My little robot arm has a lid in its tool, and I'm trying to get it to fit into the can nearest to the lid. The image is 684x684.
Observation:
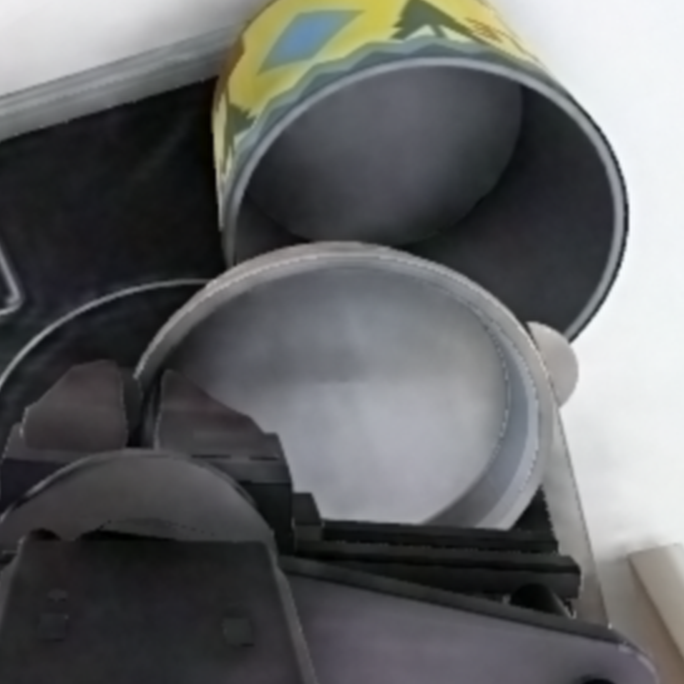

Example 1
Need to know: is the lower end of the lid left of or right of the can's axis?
Left
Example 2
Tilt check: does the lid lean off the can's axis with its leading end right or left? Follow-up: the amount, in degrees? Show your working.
Leading end at [328, 400]
10 mm back along its center line: [337, 442]
If it were straight, that would be at [336, 442]
The difference has a component of 0.9 px right
At about 6.66 px/mm, that's 0.9 / 6.66 = 0.1 mm
Its tail end leans asin(0.1 / 10) = 1° that way, so its leading end points left
So: 1° left
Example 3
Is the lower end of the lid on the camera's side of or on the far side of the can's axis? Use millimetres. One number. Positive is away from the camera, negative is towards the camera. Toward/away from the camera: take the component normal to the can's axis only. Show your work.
Leading end at [328, 400], can at [422, 242]
Gap along the axis ≈ 8.6 mm
Pushed straight in, it lands at [321, 368]
Its miss has a component of 98.0 px away from the camera
Scale that way ≈ 5.26 px/mm
Offset = 98.0 / 5.26 = 18.6 mm
So: 18.6
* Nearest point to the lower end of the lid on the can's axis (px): [433, 270]
